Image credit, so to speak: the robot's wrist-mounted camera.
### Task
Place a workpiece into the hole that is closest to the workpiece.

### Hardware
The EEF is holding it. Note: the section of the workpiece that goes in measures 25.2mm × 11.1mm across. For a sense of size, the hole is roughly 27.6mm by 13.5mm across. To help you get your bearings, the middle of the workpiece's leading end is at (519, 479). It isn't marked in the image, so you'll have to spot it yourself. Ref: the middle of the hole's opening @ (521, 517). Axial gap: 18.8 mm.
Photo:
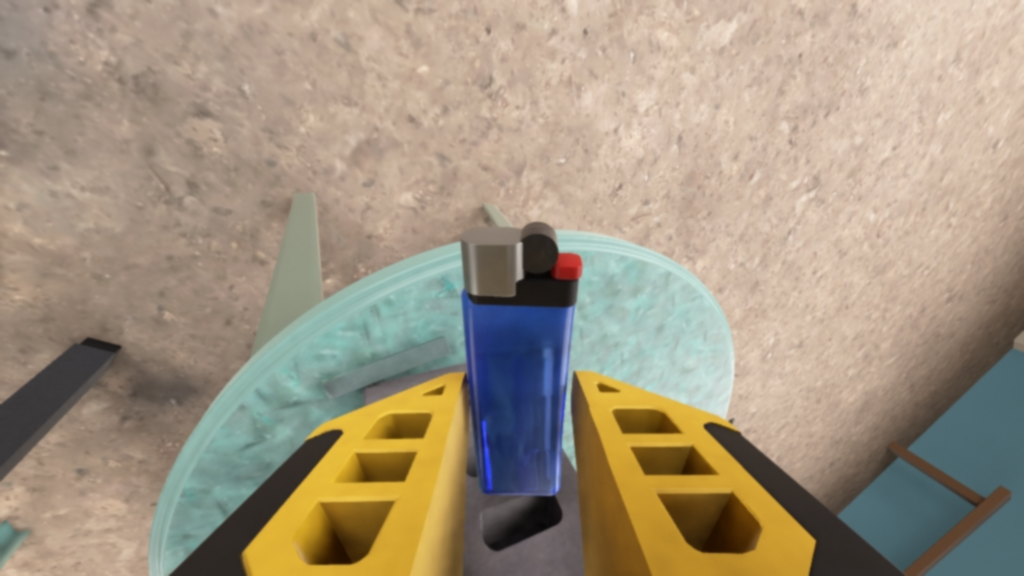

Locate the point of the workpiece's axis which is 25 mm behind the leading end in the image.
(519, 423)

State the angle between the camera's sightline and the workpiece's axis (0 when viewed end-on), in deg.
33 degrees

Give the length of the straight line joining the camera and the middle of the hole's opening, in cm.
14.0 cm

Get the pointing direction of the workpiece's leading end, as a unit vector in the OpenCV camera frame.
[0.00, 0.88, 0.47]

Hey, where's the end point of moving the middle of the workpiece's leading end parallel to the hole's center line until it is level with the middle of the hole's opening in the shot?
(518, 516)

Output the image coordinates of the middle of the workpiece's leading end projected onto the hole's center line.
(522, 481)

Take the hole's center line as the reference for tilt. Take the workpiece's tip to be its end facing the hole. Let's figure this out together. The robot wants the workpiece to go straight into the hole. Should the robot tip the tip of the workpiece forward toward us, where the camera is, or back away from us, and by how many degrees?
Forward toward us, 2 degrees.

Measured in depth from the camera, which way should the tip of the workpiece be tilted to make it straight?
Toward the camera

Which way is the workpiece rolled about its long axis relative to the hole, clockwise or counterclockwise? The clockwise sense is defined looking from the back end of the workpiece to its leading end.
Clockwise

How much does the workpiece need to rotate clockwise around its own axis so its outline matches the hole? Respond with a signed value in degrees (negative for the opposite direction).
-25

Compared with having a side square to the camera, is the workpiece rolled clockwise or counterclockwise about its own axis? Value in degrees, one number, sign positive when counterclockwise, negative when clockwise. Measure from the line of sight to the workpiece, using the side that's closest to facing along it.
-3
